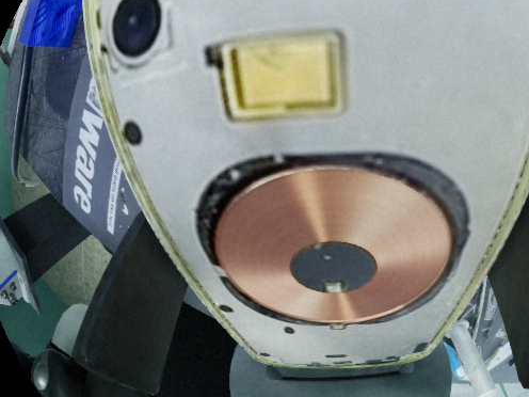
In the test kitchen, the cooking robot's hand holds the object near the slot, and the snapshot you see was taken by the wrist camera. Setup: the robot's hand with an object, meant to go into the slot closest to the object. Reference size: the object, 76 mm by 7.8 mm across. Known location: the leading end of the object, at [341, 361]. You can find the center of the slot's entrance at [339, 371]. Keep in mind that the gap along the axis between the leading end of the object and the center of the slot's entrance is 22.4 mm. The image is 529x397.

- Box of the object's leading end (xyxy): [274, 350, 410, 369]
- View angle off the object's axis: 16°
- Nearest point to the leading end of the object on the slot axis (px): [337, 360]
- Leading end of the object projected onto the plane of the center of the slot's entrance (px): [342, 372]
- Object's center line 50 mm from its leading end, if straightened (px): [337, 314]
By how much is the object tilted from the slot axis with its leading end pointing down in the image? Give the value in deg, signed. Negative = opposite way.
0
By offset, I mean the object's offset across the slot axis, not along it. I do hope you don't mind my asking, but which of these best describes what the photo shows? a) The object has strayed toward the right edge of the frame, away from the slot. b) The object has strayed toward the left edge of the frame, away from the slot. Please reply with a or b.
a
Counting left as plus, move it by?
1.8 mm
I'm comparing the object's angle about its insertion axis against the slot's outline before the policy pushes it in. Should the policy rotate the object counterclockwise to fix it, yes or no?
Yes.
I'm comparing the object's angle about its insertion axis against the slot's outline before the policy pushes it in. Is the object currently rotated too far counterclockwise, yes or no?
No.
